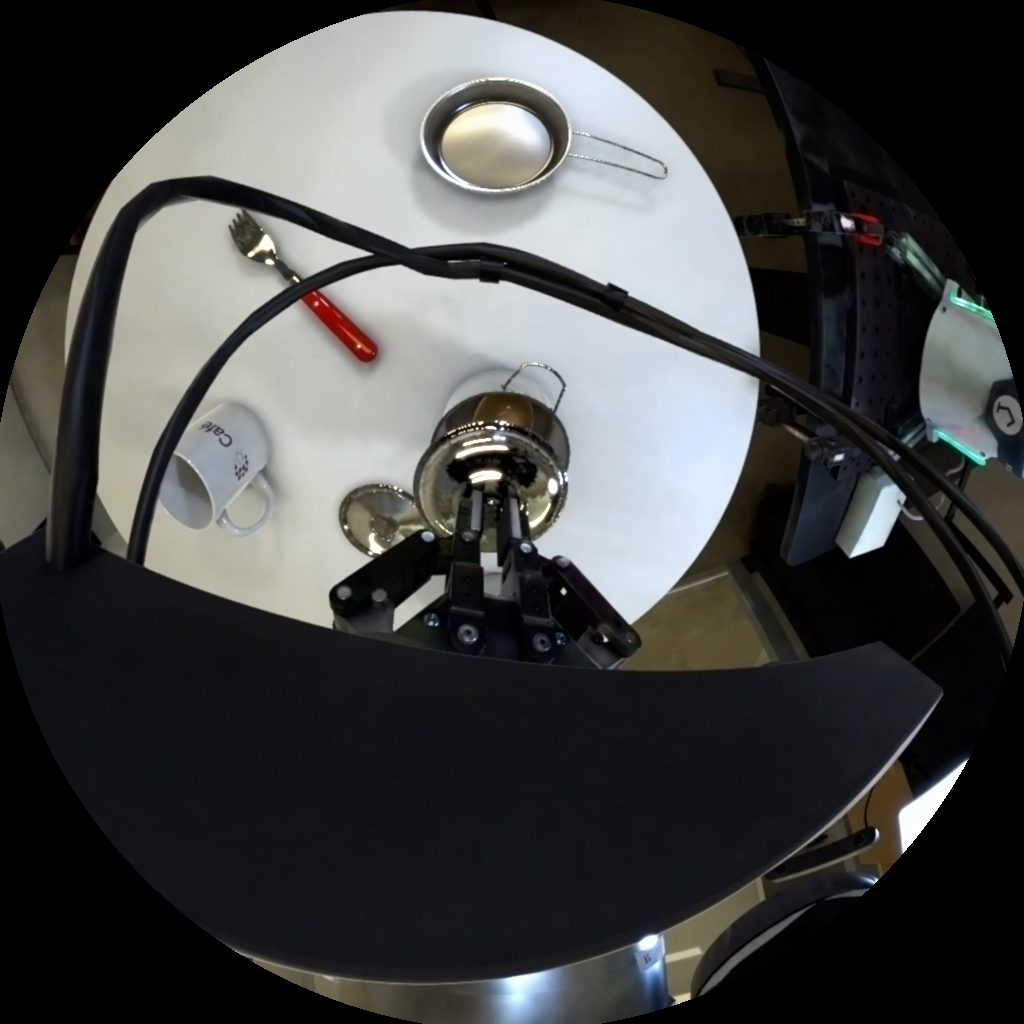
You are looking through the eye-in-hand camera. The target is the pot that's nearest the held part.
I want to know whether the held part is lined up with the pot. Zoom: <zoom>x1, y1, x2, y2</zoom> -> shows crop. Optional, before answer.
<zoom>410, 360, 670, 620</zoom>
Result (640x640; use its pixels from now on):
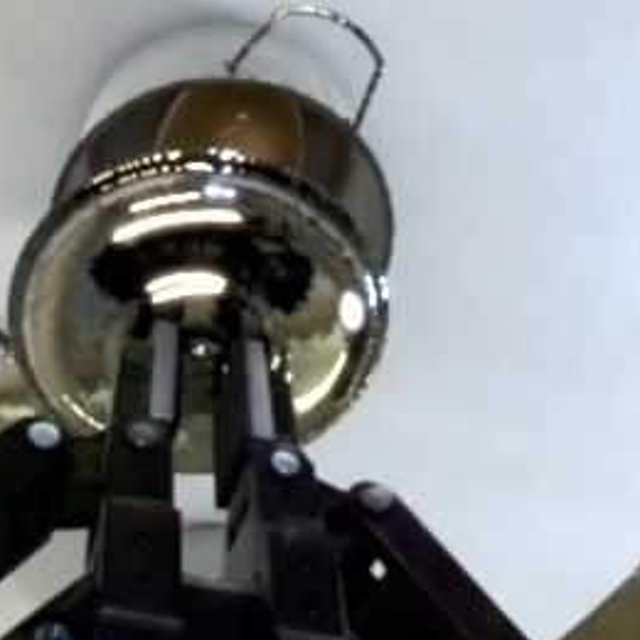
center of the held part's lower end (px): (197, 330)
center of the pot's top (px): (221, 243)
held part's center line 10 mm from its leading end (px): (197, 352)
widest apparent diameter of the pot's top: 349 px
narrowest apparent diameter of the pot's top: 307 px
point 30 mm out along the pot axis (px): (223, 301)
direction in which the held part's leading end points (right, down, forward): [-0.05, -0.58, 0.81]
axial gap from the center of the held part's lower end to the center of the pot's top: 28.7 mm
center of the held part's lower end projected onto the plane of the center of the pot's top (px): (198, 272)
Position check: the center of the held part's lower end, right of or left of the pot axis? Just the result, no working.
left
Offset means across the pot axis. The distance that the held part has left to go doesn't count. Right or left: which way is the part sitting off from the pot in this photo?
left
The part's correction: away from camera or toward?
Toward the camera.
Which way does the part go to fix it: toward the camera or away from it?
Toward the camera, 9.0 mm.
